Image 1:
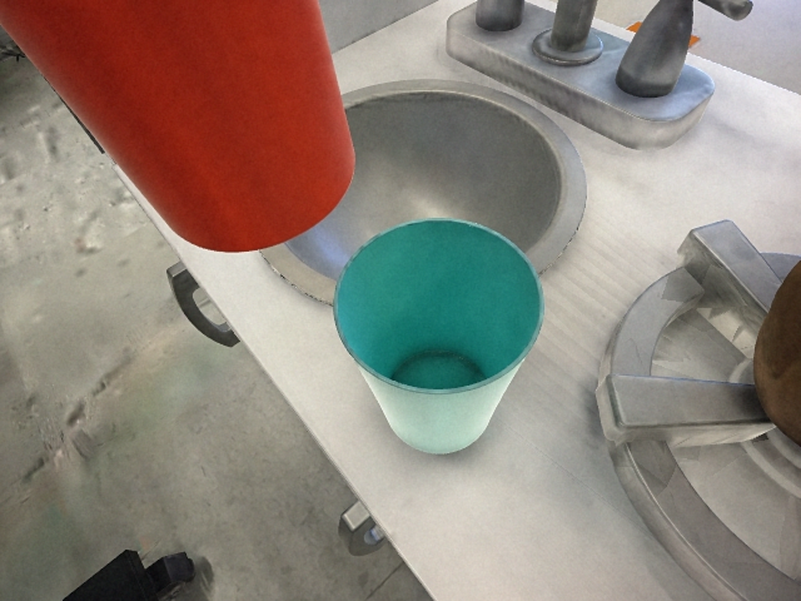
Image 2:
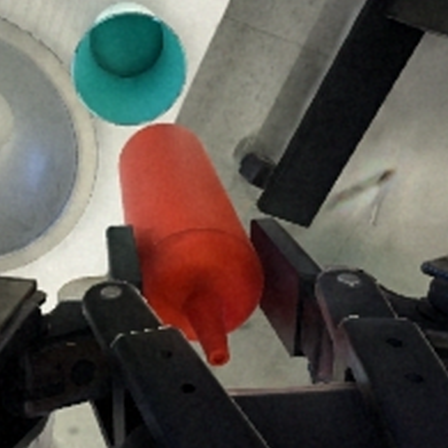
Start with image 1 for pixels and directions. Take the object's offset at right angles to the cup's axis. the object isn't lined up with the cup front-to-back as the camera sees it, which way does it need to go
forward, toward the camera
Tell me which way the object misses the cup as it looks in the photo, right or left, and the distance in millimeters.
Left, 29.2 millimeters
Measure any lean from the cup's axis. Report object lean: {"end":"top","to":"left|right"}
{"end":"top","to":"left"}
